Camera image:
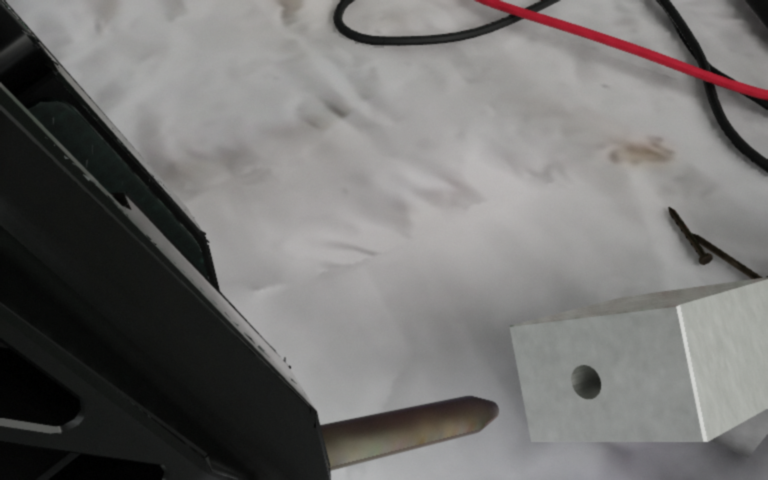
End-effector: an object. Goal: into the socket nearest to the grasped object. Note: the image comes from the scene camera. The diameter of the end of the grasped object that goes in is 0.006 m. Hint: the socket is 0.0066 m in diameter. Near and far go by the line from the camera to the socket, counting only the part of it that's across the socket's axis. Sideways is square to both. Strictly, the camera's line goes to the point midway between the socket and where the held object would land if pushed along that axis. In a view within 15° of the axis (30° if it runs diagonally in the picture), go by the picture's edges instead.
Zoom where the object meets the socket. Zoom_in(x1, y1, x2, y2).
zoom_in(350, 140, 690, 480)
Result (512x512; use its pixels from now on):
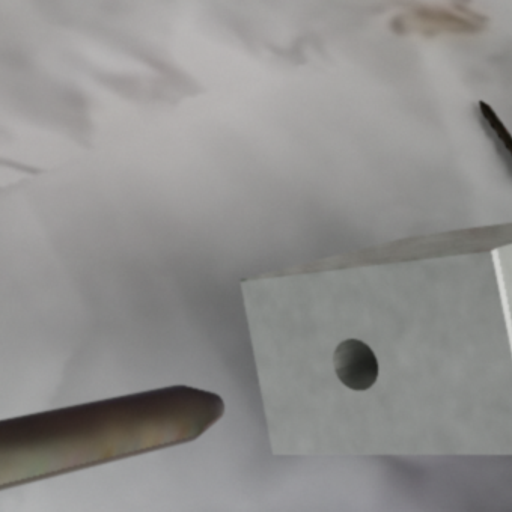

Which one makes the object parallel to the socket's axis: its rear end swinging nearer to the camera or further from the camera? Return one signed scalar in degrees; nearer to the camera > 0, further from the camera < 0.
-5

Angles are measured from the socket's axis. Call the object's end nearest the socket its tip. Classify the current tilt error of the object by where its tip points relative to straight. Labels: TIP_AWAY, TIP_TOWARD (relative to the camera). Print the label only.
TIP_AWAY

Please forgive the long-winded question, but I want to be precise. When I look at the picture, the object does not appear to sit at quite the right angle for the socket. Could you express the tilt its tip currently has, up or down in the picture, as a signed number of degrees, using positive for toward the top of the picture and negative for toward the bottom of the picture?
-4°

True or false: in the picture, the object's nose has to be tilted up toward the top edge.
True

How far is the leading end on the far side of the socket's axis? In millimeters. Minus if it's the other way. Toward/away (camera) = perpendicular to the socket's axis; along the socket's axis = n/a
-3.7

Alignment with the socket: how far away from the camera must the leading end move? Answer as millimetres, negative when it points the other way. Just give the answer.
3.7

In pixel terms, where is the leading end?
(213, 406)

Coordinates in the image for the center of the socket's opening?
(355, 364)

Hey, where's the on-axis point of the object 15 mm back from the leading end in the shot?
(125, 426)

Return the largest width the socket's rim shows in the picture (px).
53

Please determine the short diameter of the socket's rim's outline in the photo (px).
42

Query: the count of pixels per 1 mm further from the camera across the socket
6.5

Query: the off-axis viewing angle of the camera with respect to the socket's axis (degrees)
35

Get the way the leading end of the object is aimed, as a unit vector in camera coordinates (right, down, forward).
[0.68, 0.02, 0.74]

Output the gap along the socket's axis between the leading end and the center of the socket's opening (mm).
32.7

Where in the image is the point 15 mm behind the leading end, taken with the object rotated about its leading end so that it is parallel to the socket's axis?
(119, 440)

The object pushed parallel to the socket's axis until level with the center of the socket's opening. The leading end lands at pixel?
(374, 348)

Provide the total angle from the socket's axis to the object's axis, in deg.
6
